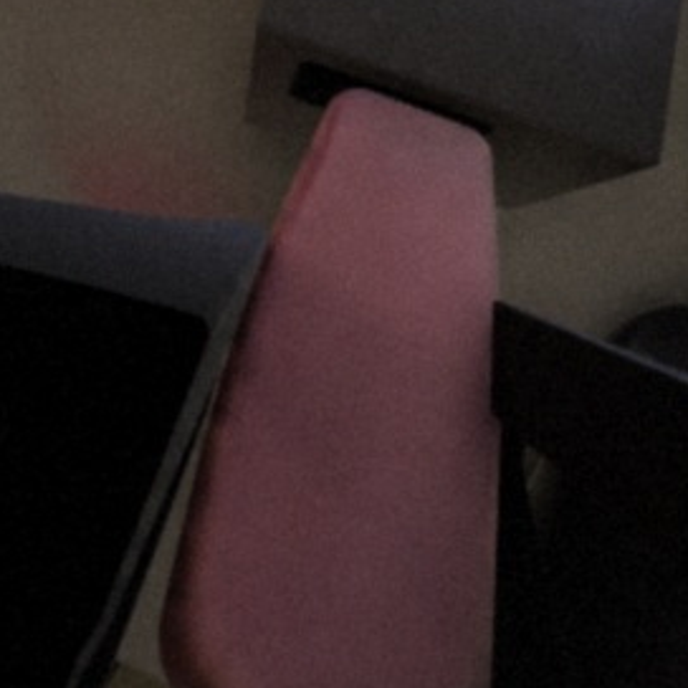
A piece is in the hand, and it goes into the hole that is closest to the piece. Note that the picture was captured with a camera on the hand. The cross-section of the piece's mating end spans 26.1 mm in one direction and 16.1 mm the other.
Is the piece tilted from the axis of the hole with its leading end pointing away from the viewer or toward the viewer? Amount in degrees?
Away, 25.1°
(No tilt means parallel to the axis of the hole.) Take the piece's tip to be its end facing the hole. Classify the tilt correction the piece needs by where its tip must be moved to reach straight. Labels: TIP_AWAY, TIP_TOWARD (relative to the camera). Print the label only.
TIP_TOWARD
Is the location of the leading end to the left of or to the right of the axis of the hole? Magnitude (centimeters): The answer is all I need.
Right, 0.26 cm
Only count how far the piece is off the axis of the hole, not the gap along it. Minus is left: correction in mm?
-2.6 mm
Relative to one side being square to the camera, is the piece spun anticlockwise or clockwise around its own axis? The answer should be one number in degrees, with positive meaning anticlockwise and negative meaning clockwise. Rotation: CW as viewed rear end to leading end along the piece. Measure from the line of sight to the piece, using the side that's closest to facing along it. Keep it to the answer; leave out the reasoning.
-14.2
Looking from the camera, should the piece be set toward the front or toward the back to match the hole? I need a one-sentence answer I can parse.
It should be set toward the back.
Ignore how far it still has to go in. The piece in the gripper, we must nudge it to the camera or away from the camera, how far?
Away from the camera, 4.7 mm.
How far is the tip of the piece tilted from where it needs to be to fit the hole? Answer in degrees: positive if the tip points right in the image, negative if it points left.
-4.4°
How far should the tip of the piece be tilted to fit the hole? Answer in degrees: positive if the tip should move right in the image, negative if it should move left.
+4.4°
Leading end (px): (397, 137)
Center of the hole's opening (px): (386, 110)
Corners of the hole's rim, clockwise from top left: (300, 57), (500, 127), (456, 153), (286, 96)
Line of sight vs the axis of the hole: 71.8°
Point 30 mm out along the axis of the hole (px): (325, 318)
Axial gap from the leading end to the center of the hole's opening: 0.48 cm
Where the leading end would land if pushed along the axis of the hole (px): (406, 105)
